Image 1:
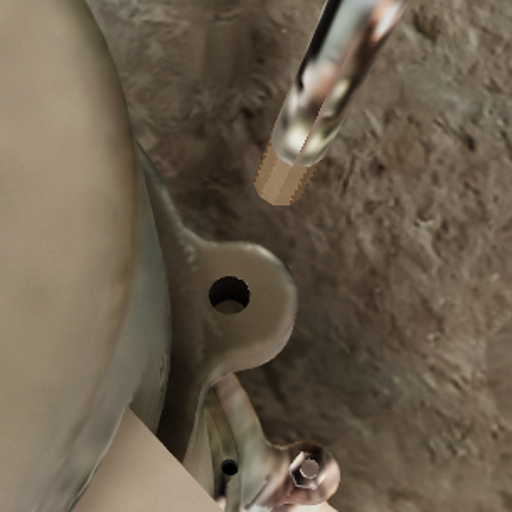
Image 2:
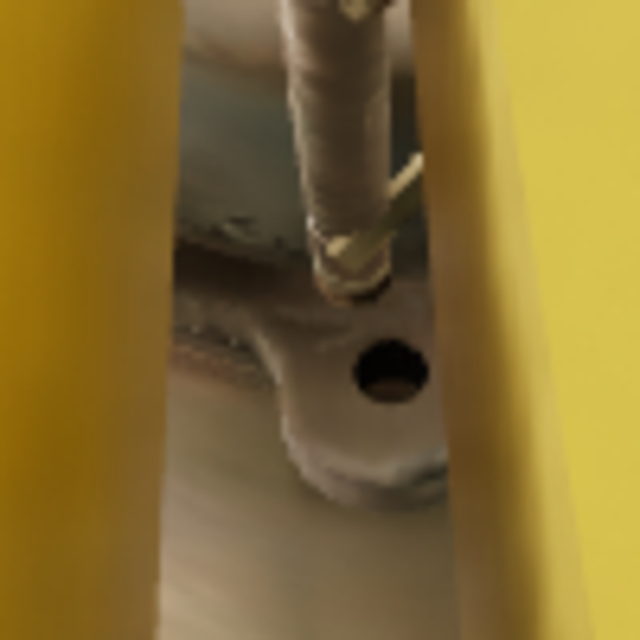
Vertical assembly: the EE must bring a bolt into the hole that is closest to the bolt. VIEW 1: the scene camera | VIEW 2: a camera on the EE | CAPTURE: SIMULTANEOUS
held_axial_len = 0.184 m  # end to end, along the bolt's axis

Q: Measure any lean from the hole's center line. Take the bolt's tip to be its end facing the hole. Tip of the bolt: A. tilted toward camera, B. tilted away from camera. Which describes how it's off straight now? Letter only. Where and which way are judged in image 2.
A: B

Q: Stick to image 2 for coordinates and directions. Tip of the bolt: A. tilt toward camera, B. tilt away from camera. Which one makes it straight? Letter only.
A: A

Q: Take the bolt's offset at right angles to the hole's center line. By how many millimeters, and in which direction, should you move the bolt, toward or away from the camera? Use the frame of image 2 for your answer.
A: 4 mm away from the camera

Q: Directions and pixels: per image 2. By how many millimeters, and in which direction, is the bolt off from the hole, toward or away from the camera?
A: 4 mm toward the camera

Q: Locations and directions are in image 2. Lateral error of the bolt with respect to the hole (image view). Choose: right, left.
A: Left

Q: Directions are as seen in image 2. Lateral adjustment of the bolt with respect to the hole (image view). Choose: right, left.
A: Right
